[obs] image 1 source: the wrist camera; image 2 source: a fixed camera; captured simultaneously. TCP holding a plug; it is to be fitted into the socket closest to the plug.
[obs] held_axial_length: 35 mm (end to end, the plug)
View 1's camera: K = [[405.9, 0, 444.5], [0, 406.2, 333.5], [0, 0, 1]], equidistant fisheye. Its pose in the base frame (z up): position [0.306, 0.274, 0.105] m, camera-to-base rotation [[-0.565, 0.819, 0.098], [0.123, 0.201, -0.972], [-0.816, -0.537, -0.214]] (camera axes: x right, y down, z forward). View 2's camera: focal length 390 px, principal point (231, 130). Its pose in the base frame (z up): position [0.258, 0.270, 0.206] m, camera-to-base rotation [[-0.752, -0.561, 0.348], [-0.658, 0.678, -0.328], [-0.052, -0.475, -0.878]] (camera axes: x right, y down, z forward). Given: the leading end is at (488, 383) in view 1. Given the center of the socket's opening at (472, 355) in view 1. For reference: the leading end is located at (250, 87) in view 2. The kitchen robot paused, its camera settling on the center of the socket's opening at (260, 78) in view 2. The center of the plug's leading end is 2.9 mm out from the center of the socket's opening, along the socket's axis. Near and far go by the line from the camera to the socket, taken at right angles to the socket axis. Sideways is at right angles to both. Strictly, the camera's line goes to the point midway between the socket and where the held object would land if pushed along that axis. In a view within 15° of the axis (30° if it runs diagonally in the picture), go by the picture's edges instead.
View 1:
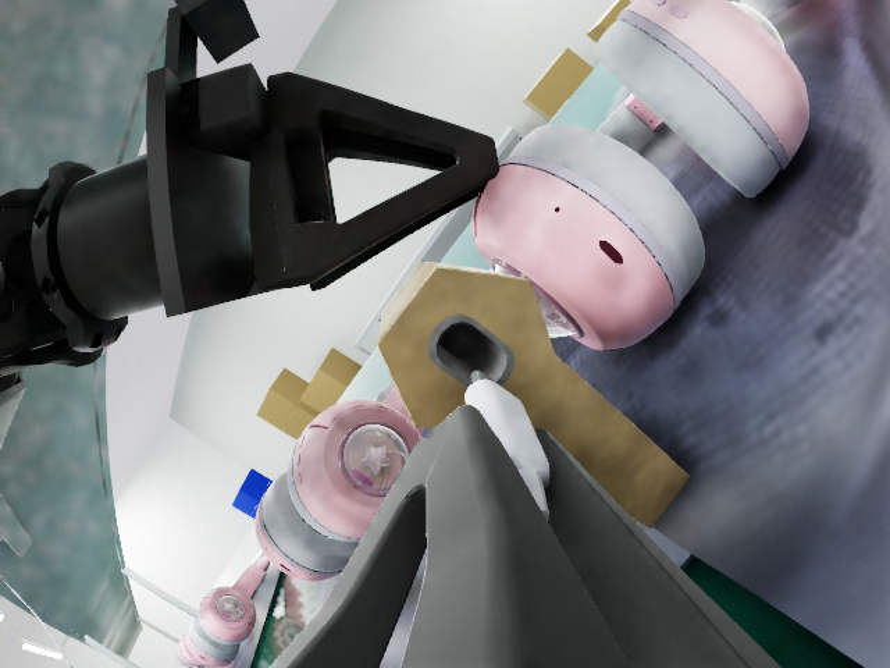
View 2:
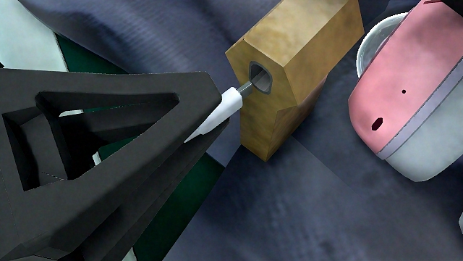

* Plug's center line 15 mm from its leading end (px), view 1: (503, 429)
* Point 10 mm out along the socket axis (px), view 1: (483, 370)
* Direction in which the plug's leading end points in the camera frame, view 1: [-0.08, -0.39, 0.92]
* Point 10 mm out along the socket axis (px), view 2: (243, 95)
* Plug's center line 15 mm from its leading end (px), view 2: (221, 109)
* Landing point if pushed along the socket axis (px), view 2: (255, 82)
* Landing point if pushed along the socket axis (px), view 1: (484, 379)

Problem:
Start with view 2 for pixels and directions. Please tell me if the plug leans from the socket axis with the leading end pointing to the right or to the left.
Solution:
Right

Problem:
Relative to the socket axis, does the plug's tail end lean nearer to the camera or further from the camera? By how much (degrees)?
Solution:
8° further

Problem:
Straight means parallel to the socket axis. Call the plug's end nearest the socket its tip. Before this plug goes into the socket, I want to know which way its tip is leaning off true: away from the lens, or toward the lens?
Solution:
Toward the lens

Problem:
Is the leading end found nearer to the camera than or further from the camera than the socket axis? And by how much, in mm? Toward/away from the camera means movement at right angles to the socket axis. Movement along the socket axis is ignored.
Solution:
6 mm further

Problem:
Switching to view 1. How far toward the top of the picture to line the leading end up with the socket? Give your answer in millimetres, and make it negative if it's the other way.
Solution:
5

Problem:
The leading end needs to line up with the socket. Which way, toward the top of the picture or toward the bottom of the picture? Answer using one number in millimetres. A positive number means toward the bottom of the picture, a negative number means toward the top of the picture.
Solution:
-5

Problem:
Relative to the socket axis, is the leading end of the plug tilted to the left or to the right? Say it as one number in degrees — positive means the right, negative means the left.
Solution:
3

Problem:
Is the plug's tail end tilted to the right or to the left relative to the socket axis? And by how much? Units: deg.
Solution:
3° left
